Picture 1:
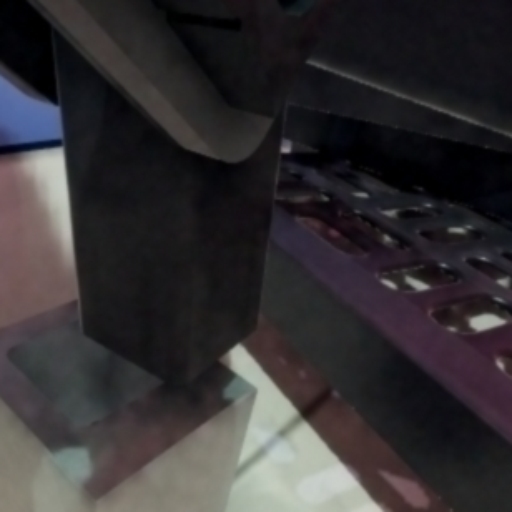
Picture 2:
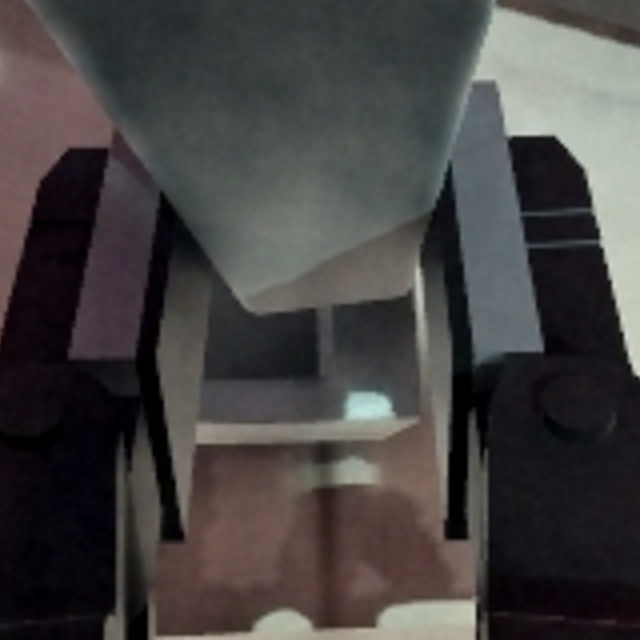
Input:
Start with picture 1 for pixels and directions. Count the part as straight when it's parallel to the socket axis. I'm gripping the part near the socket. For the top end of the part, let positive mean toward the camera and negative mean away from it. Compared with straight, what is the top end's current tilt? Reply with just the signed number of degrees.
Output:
-3
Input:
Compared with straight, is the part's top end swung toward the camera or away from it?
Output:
The top end is swung away from the camera.
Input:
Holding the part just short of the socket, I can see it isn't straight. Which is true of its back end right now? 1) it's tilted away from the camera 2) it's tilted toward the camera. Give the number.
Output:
1
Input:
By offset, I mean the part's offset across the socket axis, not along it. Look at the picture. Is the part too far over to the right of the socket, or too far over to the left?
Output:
right
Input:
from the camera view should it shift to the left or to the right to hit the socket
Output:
to the left
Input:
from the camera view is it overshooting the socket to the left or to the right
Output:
to the right
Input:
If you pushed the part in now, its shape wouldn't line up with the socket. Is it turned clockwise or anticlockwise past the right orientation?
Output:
It's turned anticlockwise past it.
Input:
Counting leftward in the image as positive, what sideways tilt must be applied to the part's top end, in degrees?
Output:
-5°
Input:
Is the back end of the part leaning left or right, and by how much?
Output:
Left, 5°
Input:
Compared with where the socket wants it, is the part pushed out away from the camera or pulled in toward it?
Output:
Pulled in
